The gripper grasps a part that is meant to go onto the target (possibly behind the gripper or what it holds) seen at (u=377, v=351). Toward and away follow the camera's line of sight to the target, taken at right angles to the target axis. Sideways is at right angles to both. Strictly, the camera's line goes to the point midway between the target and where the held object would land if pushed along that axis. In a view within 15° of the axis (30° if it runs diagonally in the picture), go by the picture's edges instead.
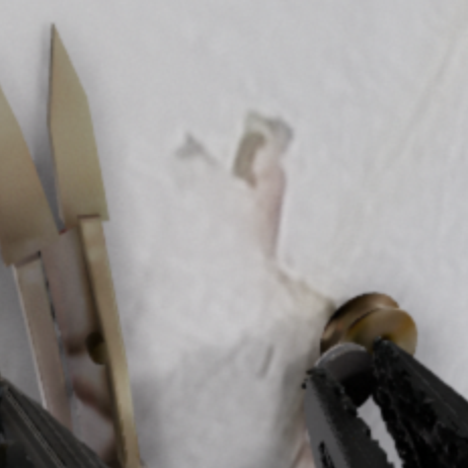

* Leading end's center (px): [340, 375]
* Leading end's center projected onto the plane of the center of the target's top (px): [334, 368]
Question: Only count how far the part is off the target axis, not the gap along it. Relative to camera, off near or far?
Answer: Near
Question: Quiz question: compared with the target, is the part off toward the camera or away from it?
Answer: Toward it
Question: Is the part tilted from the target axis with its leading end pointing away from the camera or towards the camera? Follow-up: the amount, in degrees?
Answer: Away, 4°
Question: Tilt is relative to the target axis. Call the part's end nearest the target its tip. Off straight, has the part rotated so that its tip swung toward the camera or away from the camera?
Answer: Away from the camera
